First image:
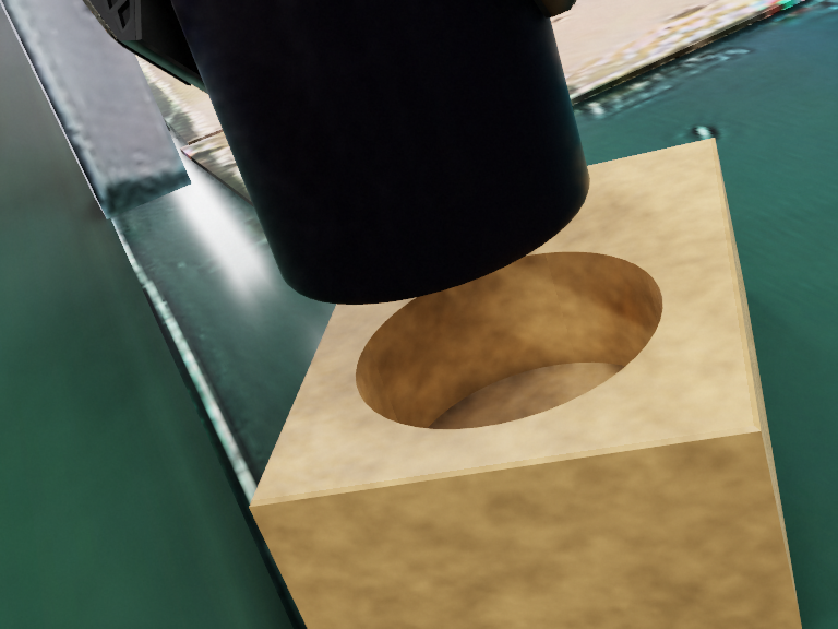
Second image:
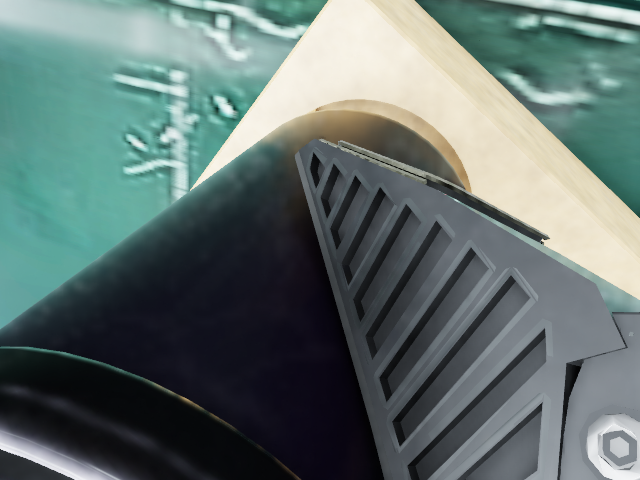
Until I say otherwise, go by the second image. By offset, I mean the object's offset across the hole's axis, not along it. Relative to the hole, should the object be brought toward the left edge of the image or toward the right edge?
It should be brought toward the left edge.
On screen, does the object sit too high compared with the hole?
Yes
